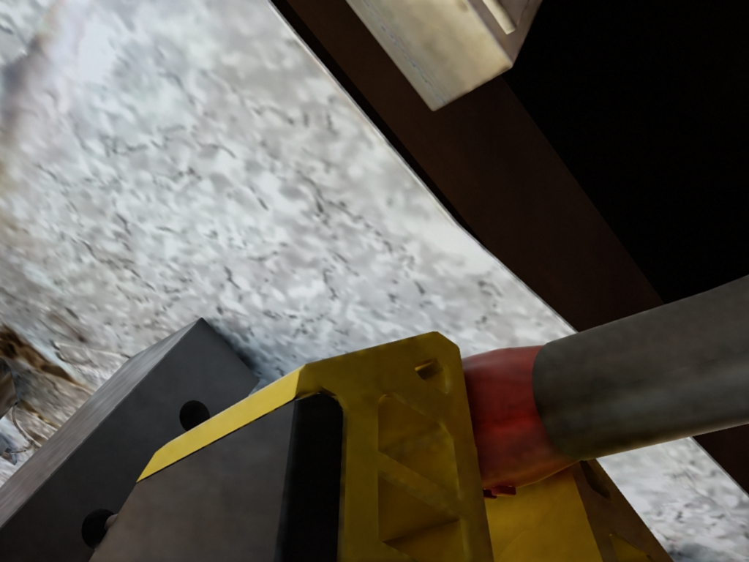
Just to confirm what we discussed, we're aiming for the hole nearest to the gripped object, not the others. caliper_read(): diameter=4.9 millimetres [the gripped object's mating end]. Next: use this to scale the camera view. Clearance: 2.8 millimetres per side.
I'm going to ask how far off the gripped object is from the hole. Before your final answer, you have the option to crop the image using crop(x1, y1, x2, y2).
crop(60, 462, 160, 562)
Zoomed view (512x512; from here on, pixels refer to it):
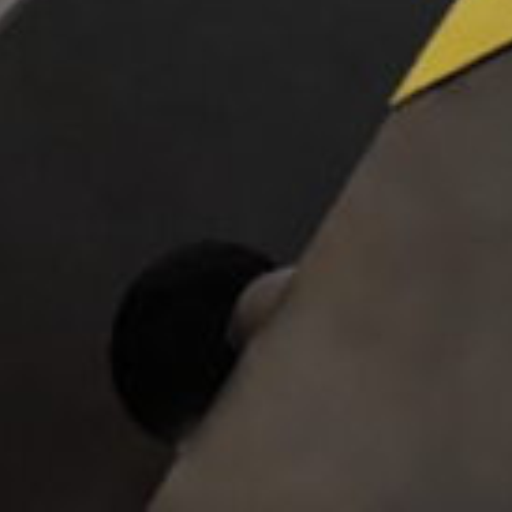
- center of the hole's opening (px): [209, 345]
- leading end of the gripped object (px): [225, 337]
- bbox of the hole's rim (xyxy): [110, 240, 305, 451]
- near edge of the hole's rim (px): [110, 371]
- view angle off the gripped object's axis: 22°
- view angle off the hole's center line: 24°
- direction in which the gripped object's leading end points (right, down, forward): [-0.64, 0.33, 0.70]
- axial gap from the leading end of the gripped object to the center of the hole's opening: 2.3 mm
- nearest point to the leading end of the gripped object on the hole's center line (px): [229, 340]
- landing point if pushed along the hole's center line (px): [206, 342]
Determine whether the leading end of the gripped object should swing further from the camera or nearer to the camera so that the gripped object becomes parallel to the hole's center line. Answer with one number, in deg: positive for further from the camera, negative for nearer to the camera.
-2
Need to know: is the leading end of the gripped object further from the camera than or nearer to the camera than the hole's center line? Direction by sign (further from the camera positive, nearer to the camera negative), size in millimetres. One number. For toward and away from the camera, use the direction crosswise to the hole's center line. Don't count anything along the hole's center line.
-0.1
